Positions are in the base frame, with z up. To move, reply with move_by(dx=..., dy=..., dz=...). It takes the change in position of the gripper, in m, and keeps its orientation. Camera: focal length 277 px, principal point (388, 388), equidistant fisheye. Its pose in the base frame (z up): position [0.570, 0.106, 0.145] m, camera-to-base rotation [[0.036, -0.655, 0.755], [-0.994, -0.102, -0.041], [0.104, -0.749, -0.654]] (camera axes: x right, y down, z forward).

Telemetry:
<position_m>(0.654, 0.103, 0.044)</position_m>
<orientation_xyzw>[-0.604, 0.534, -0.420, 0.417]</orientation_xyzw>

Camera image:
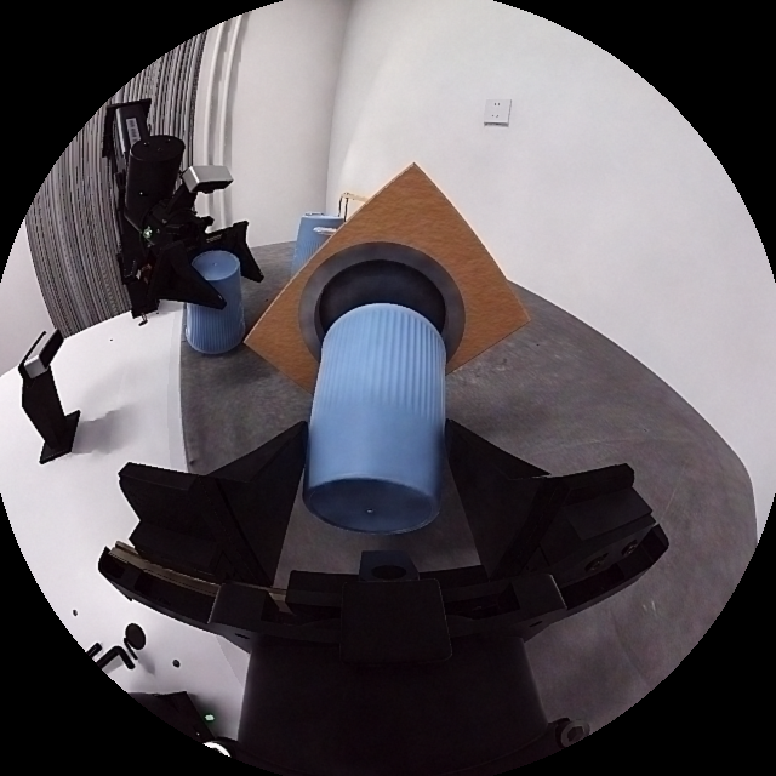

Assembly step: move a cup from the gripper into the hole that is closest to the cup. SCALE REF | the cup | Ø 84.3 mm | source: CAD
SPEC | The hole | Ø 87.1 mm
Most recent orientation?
[-0.604, 0.534, -0.420, 0.417]
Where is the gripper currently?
(0.654, 0.103, 0.044)
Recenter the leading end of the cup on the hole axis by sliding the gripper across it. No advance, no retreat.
move_by(dx=0.000, dy=0.004, dz=0.024)
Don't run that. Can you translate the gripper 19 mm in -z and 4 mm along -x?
move_by(dx=-0.004, dy=0.000, dz=-0.019)
